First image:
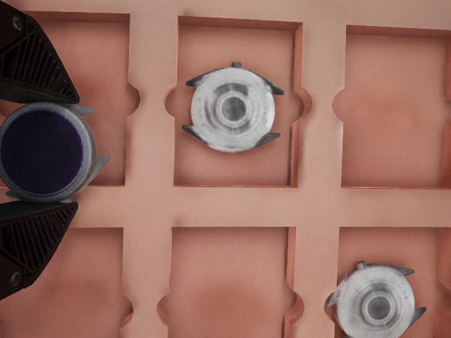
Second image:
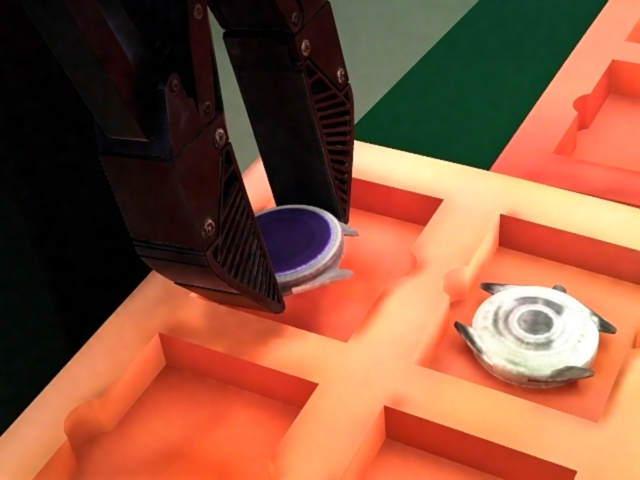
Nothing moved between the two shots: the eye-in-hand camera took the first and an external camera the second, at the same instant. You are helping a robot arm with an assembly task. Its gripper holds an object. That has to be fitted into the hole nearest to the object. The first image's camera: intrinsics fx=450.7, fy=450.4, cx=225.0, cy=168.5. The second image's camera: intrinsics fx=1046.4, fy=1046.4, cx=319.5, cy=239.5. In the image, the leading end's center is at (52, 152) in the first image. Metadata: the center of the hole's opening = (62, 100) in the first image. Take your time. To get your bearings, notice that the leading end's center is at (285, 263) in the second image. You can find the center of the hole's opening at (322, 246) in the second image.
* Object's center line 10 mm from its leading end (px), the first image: (41, 152)
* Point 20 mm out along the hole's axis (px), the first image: (48, 94)
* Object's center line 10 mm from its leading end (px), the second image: (279, 240)
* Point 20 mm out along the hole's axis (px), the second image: (318, 202)
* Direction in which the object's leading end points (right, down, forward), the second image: [0.18, 0.78, 0.60]
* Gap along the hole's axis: 11.9 mm
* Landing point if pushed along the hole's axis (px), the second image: (289, 289)
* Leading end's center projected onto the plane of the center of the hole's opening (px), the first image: (60, 152)
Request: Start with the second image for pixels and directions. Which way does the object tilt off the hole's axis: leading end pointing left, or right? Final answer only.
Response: Right
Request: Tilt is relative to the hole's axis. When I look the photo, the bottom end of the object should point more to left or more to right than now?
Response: left
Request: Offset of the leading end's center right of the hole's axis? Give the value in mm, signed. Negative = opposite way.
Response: -13.3
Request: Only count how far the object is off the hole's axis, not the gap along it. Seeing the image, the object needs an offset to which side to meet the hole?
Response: The right
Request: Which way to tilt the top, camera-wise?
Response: Toward the camera.
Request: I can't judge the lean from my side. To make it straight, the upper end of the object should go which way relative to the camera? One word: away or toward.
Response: toward
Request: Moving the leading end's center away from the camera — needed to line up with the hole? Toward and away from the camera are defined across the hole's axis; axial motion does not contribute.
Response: Yes
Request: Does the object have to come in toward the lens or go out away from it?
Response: out
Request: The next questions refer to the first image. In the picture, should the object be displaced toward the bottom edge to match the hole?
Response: No
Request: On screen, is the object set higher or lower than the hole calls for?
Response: lower
